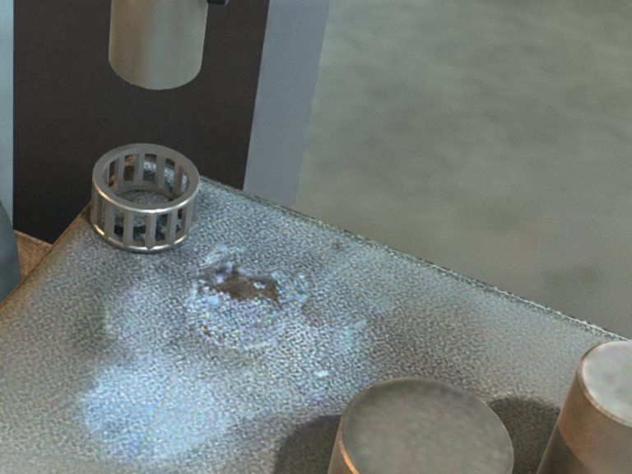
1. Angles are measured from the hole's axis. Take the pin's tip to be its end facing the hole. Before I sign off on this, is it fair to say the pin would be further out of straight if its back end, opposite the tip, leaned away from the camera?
No
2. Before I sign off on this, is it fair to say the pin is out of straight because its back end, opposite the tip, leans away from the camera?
No
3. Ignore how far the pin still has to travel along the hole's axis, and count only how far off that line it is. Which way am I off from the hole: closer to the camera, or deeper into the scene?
Closer to the camera.
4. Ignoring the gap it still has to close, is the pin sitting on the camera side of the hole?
Yes
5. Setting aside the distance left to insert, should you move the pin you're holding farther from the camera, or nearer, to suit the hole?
Farther
